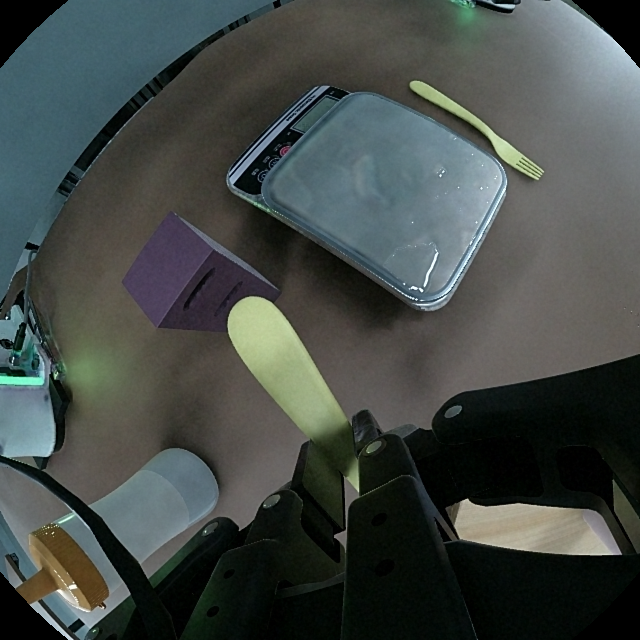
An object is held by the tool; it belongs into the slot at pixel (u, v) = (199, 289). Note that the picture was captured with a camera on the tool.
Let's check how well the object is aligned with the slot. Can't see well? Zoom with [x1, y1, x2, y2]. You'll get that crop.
[140, 170, 450, 480]
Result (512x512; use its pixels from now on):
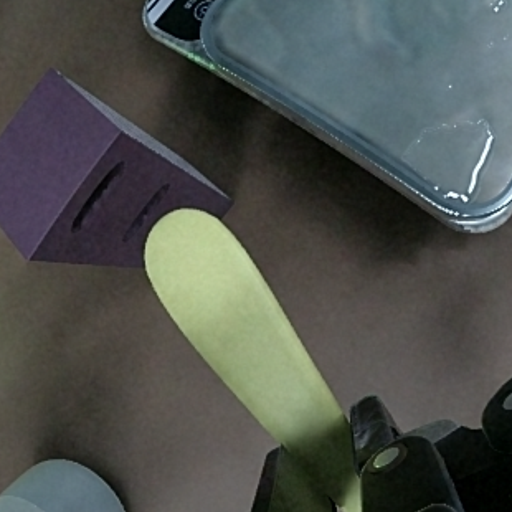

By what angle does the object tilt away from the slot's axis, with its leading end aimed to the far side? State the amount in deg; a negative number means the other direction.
-8

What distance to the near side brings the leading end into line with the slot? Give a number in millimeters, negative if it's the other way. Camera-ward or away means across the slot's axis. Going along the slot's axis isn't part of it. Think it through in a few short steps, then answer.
Leading end at [163, 217], slot at [98, 197]
Gap along the axis ≈ 21.1 mm
Pushed straight in, it lands at [108, 165]
Its miss has a component of 14.8 px to the near side
Scale that way ≈ 1.99 px/mm
Offset = 14.8 / 1.99 = 7.4 mm
Answer: -7.4

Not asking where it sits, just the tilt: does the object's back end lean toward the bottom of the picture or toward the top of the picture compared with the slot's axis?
down
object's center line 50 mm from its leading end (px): [286, 397]
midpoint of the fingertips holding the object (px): [333, 454]
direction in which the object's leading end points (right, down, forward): [-0.57, -0.82, 0.05]
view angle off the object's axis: 75°
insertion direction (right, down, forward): [-0.76, -0.64, 0.14]
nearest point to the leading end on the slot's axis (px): [150, 249]
